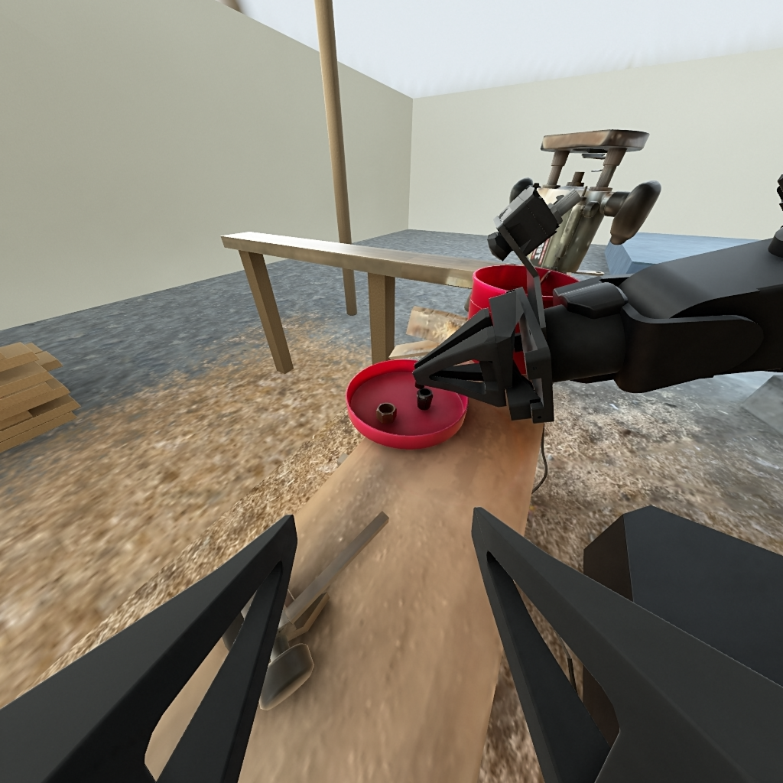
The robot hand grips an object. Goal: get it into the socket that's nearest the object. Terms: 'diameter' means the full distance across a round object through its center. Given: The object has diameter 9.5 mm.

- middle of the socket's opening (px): [425, 392]
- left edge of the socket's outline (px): [419, 391]
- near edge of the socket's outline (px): [424, 395]
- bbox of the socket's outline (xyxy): [419, 388, 430, 395]
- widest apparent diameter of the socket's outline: 11 px
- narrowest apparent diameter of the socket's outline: 7 px
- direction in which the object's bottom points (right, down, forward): [-0.13, 0.70, 0.70]
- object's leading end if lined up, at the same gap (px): [425, 390]
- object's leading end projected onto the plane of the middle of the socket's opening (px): [419, 387]
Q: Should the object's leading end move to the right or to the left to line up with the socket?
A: right
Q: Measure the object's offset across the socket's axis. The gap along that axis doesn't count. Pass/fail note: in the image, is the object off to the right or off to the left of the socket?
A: Off to the left
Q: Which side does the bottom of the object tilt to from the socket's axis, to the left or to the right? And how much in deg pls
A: Unclear from this view: probably between 30.0° left and 1.0° right. A closer look or another angle would help.
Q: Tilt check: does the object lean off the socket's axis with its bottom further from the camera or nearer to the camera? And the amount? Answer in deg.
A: Hard to tell from this view: somewhere between 1.0° nearer and 30.0° further. I'd look again from closer, or from another side.
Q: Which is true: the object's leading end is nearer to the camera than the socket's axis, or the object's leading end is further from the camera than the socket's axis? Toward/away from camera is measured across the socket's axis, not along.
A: further
